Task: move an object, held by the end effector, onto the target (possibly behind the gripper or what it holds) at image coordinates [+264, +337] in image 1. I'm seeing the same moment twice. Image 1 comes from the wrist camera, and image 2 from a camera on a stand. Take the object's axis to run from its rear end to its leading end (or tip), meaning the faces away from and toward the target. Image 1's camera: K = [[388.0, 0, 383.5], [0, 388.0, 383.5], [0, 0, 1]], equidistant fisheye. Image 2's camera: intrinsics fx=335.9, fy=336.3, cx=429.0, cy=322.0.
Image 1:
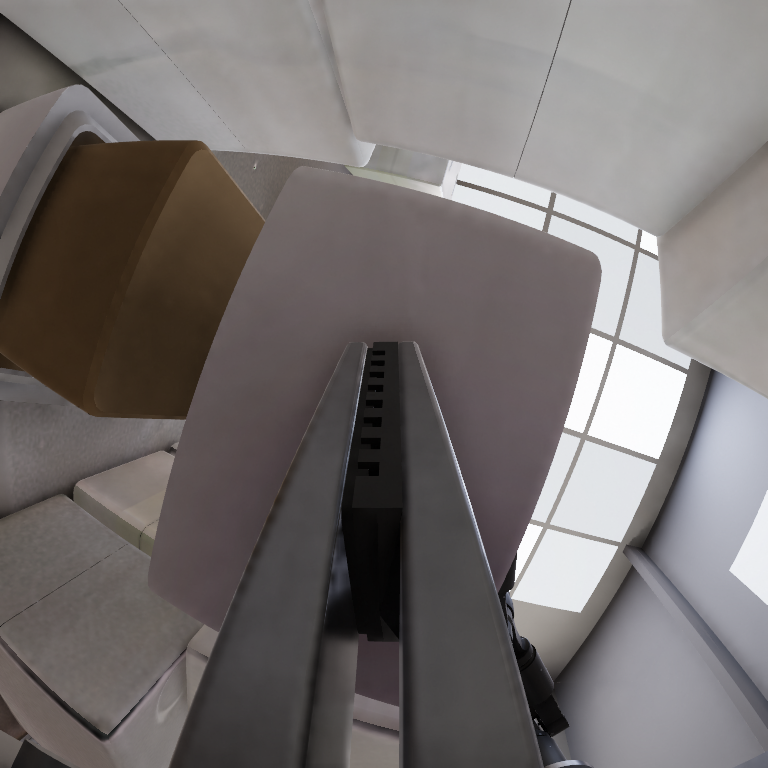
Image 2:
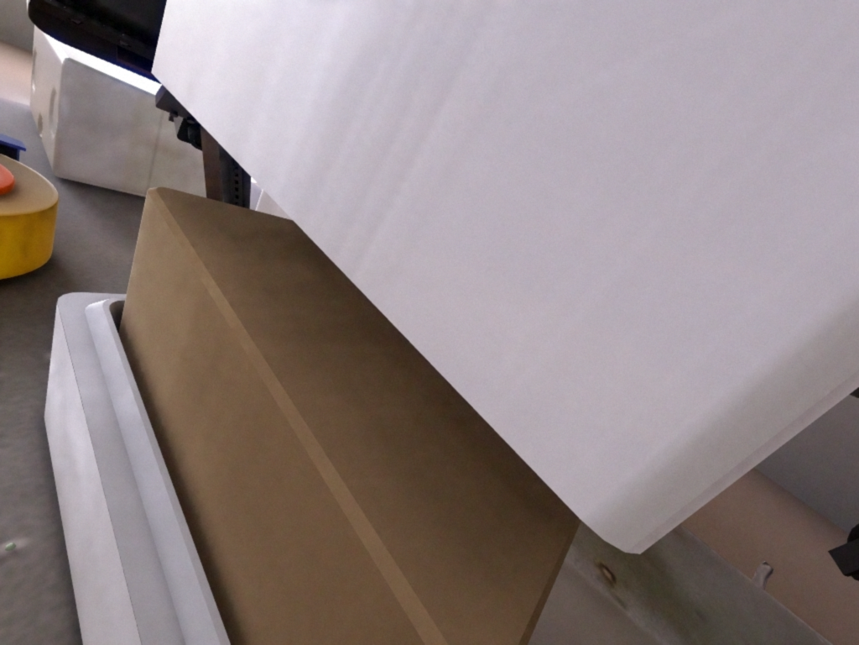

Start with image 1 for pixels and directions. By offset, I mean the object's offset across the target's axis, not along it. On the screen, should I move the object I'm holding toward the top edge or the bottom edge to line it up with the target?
top
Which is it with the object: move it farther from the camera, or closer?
Move it closer to the camera, 20 mm.
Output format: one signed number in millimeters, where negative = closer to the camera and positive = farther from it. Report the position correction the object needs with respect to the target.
-20
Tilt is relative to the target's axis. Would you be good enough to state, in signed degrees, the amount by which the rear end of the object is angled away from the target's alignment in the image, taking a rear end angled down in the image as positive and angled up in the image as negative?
+2°
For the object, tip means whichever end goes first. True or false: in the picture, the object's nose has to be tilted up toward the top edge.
False
